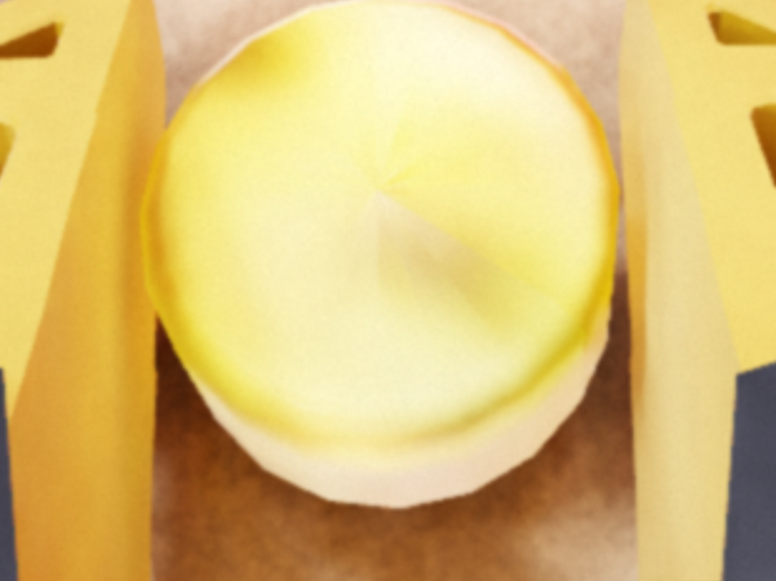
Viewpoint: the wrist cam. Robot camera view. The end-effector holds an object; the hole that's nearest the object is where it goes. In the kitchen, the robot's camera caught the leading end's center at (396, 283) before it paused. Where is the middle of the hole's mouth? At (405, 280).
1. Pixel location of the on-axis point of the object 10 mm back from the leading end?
(385, 231)
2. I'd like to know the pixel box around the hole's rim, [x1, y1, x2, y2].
[198, 72, 614, 501]
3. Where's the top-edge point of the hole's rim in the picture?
(408, 72)
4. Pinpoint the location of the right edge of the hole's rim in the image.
(614, 280)
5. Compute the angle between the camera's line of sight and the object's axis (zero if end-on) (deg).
20
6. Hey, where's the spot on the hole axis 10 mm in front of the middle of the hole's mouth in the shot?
(395, 282)
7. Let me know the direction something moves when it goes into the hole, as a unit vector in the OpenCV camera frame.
[0.03, 0.23, 0.97]
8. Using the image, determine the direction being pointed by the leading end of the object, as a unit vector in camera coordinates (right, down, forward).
[0.03, 0.56, 0.83]
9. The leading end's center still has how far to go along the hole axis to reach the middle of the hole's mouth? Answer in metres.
Can't tell exactly from nearly end-on: probably 0.0010 to 0.0150 m. A side view would settle it.
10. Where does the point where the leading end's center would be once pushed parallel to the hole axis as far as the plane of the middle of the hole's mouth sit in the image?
(404, 282)
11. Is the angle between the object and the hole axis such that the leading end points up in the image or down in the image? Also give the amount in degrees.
21 deg down
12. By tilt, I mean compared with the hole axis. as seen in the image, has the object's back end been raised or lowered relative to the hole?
it's been raised.
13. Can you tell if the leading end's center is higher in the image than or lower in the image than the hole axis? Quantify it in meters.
0.0002 m lower
